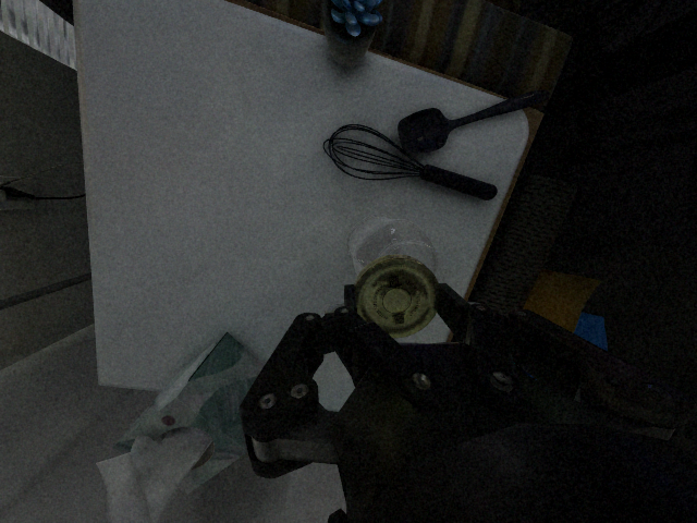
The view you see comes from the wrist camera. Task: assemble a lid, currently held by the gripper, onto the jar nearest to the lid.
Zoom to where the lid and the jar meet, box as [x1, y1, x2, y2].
[300, 190, 500, 390]
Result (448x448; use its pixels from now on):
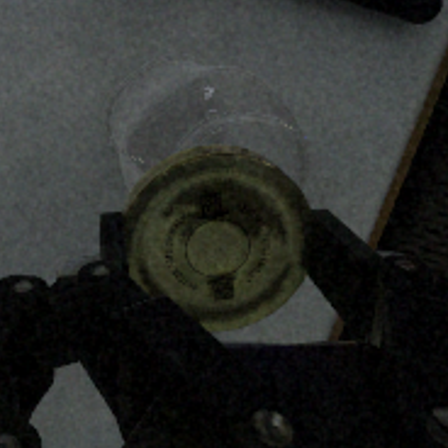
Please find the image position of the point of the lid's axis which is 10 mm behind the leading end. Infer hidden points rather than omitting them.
(216, 248)
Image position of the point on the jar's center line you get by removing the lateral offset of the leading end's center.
(265, 209)
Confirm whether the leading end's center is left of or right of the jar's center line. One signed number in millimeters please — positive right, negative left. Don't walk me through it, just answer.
-19.2
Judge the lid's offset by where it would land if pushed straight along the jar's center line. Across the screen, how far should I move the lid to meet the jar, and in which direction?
19.2 mm to the right
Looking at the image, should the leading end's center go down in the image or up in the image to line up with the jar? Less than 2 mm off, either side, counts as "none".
up
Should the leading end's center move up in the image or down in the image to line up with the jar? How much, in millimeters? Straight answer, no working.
9.0 mm up
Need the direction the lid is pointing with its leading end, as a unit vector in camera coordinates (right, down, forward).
[-0.01, -0.29, 0.96]
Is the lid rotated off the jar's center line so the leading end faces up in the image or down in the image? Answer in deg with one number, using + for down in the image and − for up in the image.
-2
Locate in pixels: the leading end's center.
(210, 234)
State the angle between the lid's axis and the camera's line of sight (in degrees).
28
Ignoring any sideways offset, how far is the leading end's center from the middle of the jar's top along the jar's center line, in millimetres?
15.7 mm
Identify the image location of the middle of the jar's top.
(249, 194)
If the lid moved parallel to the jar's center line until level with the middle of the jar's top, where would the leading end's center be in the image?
(198, 217)
